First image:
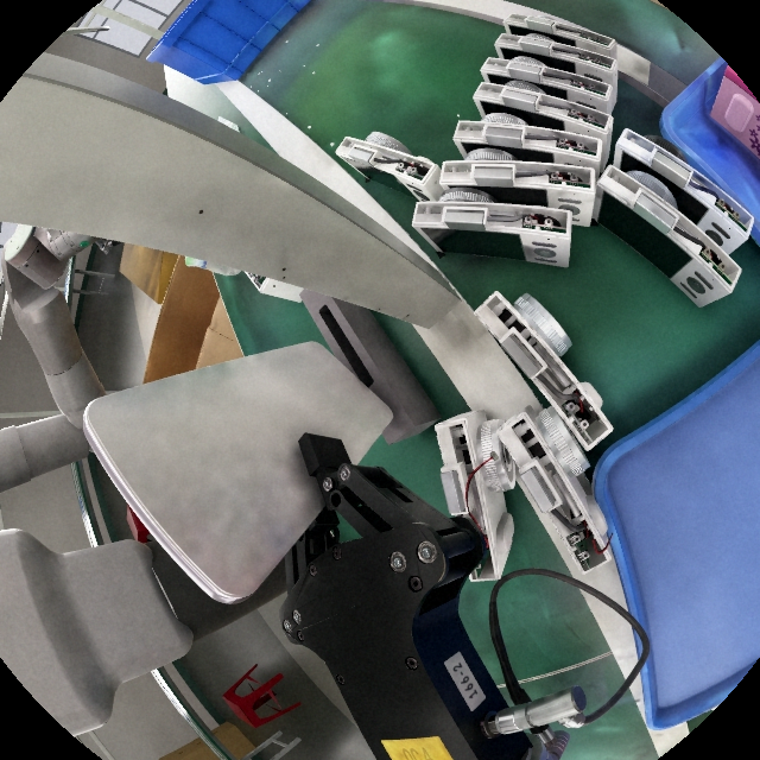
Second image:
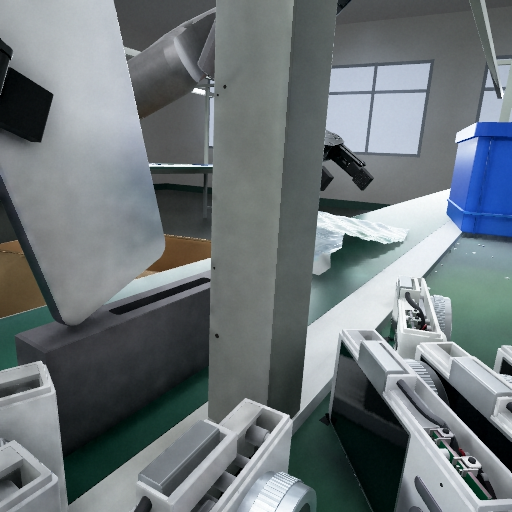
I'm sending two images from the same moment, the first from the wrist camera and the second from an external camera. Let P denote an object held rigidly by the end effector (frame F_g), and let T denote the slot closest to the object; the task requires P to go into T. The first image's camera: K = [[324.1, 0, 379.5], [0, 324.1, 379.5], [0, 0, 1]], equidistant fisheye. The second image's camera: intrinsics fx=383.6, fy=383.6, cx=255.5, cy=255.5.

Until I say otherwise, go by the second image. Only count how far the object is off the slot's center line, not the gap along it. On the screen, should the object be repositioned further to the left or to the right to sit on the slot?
It should be repositioned further to the right.
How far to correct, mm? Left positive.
-25.7 mm
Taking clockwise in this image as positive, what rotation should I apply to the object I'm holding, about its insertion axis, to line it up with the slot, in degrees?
+9°
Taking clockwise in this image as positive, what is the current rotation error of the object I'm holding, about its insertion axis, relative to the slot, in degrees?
-9°
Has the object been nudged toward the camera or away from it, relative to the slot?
Toward it
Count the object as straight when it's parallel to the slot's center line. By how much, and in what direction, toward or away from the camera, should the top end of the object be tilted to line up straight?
14° away from the camera
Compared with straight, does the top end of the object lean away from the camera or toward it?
toward
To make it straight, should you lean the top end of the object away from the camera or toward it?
away
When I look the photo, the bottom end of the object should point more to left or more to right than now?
left
